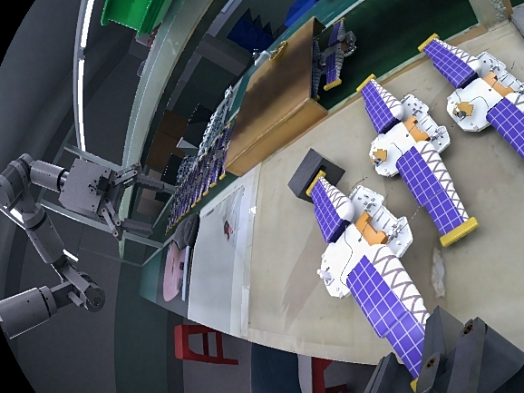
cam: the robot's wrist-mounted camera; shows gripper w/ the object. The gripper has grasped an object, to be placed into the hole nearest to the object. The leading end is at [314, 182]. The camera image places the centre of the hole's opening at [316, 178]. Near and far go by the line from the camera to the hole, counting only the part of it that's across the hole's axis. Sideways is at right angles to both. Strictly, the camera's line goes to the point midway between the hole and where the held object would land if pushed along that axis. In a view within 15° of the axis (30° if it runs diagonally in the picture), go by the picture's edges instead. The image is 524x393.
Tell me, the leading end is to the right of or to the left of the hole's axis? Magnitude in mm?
left, 5.4 mm
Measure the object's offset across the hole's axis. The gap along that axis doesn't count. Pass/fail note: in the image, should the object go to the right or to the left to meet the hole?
To the right
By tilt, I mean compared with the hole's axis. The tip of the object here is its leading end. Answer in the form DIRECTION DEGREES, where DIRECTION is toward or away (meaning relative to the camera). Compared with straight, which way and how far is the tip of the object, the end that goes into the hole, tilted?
away 13
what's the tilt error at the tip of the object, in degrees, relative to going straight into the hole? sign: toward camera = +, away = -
-13°
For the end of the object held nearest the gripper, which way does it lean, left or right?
left
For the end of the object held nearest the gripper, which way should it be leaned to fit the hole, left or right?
right
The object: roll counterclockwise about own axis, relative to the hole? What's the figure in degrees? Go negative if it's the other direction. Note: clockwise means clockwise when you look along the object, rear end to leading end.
1
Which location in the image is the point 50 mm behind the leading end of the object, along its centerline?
[324, 196]
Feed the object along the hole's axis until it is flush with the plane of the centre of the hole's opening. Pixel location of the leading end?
[314, 181]
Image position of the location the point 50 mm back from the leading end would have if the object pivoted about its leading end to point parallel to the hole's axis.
[331, 199]
